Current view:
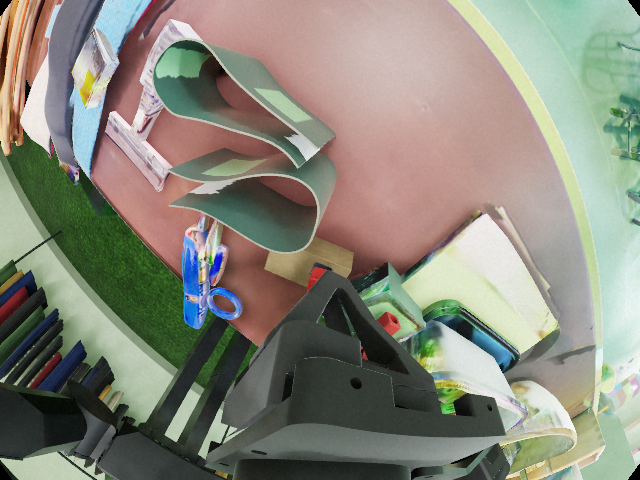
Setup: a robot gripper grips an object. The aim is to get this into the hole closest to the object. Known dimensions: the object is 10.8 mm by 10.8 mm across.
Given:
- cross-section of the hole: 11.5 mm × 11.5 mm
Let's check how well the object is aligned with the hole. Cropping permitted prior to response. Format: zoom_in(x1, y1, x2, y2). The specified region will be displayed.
zoom_in(270, 220, 370, 320)
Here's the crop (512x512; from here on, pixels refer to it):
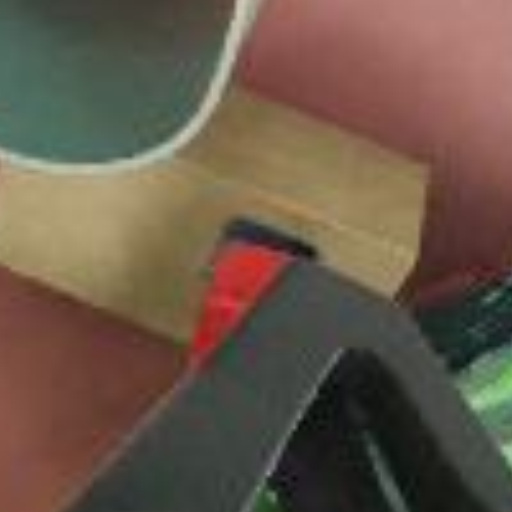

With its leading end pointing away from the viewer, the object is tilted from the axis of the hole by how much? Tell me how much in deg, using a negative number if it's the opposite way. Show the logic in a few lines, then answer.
If it were straight, the object would be seen about 37° from end-on
It's seen about 36° from end-on
Its tail end leans 37 - 36 = 1° toward the viewer, so its leading end points away from the viewer
So: 1

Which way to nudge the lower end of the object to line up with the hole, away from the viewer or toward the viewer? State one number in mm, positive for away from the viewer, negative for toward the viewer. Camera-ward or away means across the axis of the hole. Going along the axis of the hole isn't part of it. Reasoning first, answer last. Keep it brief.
Leading end at (261, 284), hole at (262, 270)
Gap along the axis ≈ 8.0 mm
Pushed straight in, it lands at (273, 245)
Its miss has a component of 26.9 px toward the viewer
Scale that way ≈ 6.94 px/mm
Offset = 26.9 / 6.94 = 3.9 mm
So: 3.9

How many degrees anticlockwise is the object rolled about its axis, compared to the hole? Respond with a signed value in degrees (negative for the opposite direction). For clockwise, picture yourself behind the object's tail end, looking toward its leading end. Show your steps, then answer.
Across its leading end, its midline runs from (214, 272) to (308, 297)
Matched to the hole, that would run from (216, 266) to (306, 303)
So it's rolled about 10° anticlockwise
So: 10

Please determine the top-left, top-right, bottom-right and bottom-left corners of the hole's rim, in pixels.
(233, 214), (325, 252), (289, 323), (201, 287)

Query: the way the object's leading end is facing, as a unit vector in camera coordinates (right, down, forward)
[0.17, -0.45, 0.88]
